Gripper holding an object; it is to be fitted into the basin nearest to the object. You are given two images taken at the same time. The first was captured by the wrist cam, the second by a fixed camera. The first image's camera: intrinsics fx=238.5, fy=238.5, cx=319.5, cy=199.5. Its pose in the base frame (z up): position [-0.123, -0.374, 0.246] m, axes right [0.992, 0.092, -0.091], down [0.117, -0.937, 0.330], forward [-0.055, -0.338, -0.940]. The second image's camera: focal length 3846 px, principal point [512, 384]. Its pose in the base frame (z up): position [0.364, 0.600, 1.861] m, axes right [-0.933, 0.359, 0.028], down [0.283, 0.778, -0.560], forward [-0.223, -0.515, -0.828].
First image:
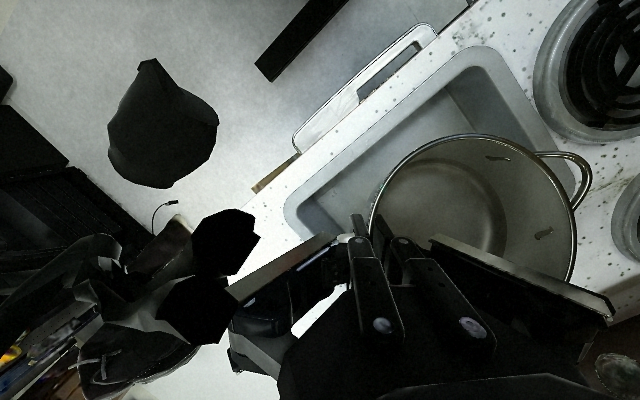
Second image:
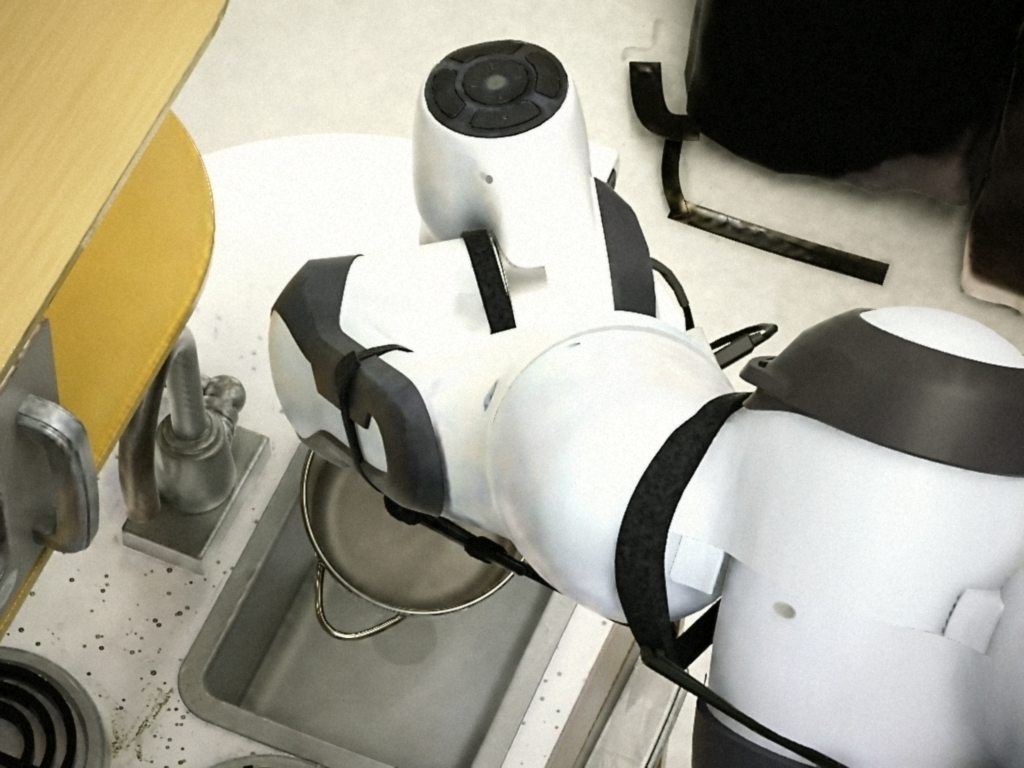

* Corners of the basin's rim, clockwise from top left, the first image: [290, 211], [479, 56], [565, 193], [377, 303]
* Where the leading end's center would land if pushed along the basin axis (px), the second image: [415, 566]
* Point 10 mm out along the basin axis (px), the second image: [407, 569]

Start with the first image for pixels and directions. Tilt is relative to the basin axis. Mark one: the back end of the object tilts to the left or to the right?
right
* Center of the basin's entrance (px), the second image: [407, 578]
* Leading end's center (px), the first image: [426, 228]
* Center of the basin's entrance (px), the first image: [418, 203]
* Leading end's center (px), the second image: [415, 519]
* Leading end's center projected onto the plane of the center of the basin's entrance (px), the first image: [410, 207]
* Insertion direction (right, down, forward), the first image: [0.09, -0.33, 0.94]
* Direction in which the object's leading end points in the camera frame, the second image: [-0.07, 0.24, 0.97]

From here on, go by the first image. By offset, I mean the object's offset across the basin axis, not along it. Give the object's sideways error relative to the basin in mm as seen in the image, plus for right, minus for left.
-7.3 mm

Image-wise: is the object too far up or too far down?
Too far down

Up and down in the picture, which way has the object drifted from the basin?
Down

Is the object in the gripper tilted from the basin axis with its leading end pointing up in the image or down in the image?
Down

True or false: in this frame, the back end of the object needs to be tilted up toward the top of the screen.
False
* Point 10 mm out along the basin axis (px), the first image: [421, 206]

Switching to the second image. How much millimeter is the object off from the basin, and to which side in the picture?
4.3 mm to the right

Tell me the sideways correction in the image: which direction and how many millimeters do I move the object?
Left, 4.3 mm
